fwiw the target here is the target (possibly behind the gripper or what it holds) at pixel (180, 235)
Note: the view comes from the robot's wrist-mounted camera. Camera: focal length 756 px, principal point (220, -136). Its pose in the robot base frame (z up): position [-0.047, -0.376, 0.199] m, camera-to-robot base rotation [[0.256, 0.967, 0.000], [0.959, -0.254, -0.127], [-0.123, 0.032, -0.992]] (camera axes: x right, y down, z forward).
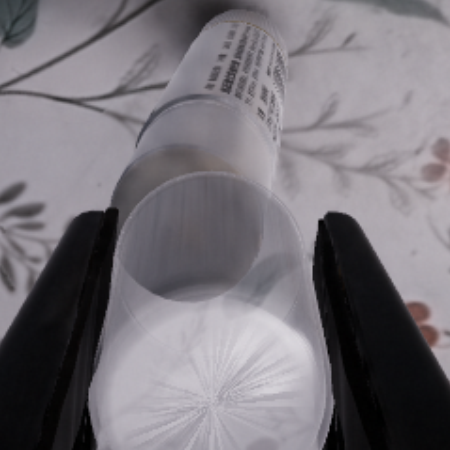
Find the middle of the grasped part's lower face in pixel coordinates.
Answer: (210, 266)
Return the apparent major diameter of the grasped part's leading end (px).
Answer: 194 px
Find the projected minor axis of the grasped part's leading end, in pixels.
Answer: 189 px
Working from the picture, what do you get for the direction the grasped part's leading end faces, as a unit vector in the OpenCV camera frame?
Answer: [-0.02, -0.03, 1.00]
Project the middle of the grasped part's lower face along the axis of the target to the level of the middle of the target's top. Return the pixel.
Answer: (217, 239)
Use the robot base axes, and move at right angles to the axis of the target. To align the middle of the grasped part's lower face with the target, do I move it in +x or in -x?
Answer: -x
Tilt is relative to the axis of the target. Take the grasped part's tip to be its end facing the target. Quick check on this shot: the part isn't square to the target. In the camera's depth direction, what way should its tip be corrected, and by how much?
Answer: Toward the camera, 2.5°
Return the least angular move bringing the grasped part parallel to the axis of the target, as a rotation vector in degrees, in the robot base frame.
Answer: [8, -2, 0]
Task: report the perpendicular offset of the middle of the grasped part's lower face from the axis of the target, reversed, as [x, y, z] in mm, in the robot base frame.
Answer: [-1.6, -5.1, 0.0]
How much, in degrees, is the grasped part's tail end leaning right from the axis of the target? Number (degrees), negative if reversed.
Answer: +7.5
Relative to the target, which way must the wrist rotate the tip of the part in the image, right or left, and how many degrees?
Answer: Right, 7.5 degrees
